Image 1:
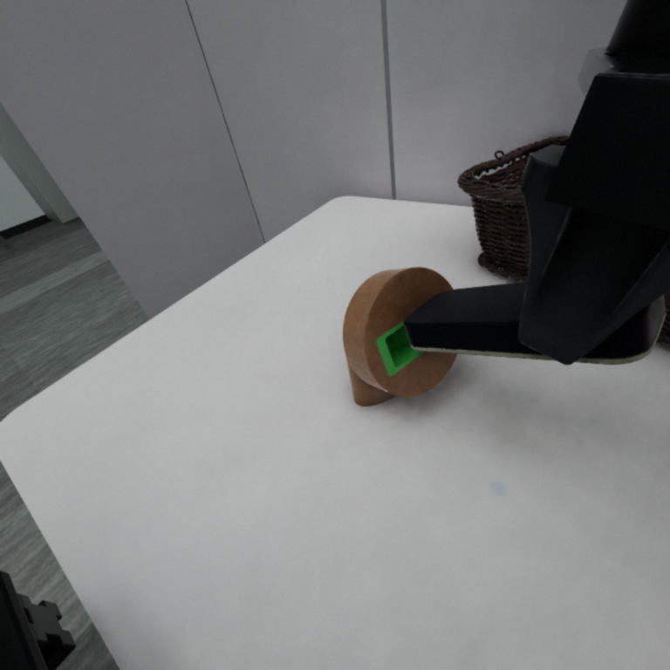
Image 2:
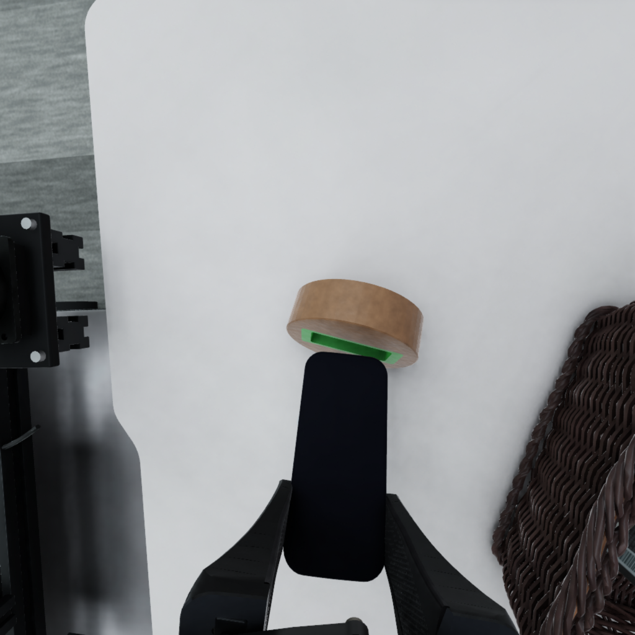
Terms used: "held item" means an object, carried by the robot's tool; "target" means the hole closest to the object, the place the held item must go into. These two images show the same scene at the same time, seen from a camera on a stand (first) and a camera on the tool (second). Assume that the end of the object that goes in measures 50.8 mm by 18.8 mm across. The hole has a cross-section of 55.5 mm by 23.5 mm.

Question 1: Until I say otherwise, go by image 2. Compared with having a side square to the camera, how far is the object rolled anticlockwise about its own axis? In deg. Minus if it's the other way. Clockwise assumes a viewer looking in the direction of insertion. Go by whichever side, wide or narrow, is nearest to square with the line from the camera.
-7

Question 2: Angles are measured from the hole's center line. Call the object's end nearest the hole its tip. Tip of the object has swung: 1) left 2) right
1

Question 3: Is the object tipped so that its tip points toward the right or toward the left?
Its tip points toward the left.

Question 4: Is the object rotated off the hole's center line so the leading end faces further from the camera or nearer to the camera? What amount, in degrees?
1 degree further

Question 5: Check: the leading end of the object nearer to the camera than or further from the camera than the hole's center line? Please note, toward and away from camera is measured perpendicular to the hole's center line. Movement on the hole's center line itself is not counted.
nearer

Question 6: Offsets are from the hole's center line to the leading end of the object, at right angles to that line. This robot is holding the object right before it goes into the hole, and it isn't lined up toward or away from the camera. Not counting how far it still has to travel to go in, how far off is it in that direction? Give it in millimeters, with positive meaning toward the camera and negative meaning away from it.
+14 mm
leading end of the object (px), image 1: (422, 318)
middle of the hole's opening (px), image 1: (418, 333)
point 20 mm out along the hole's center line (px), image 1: (440, 337)
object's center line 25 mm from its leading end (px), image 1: (456, 318)
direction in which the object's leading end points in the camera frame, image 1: [-0.60, -0.02, 0.80]
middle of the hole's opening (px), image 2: (349, 347)
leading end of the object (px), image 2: (345, 356)
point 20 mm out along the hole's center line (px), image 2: (342, 375)
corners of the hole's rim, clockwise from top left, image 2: (310, 331), (393, 353), (384, 361), (310, 341)
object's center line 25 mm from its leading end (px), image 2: (343, 396)
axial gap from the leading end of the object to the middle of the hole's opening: 11 mm
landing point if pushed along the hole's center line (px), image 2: (349, 341)
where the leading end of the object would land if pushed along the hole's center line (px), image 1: (411, 317)

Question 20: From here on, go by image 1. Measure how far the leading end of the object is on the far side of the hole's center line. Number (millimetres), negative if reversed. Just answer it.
-9

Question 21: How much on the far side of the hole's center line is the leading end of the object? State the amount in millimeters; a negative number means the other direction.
-9
